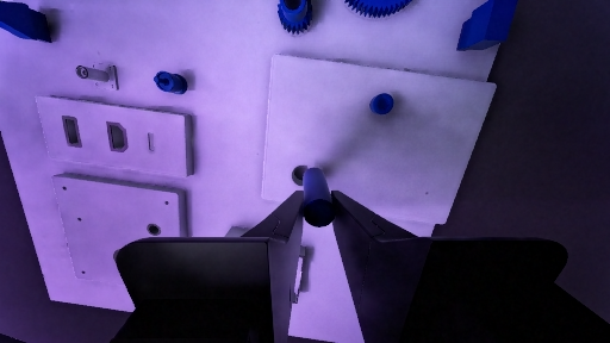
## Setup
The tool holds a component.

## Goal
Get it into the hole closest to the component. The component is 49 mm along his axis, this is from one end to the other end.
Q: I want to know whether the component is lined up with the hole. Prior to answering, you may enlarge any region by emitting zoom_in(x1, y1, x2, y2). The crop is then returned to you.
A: zoom_in(240, 120, 360, 240)
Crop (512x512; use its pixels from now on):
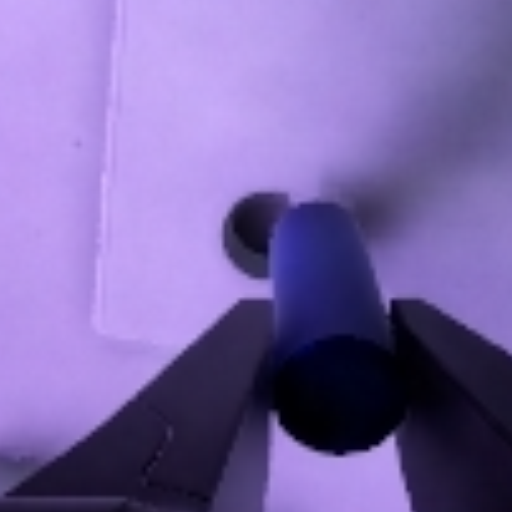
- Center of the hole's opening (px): (268, 236)
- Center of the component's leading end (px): (317, 243)
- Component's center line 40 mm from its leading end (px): (334, 357)
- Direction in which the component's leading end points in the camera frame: [-0.01, -0.33, 0.94]

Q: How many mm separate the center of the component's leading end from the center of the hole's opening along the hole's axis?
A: Unclear from this far: roughly 1 to 17 mm. A closer look would settle it.
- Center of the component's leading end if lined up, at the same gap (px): (265, 251)
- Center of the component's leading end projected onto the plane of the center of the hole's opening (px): (317, 228)

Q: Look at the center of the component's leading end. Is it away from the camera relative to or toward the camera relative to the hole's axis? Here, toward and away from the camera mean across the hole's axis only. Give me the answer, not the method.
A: Toward

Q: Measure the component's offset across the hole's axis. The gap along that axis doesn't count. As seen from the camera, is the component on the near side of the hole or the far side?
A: near

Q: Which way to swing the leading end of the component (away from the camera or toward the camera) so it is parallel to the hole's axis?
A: Away

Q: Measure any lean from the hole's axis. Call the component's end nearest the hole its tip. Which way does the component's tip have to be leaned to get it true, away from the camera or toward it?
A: Away

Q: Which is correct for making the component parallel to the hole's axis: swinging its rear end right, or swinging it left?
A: Left

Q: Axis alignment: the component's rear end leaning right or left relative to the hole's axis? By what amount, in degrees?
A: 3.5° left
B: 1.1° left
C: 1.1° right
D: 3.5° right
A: D
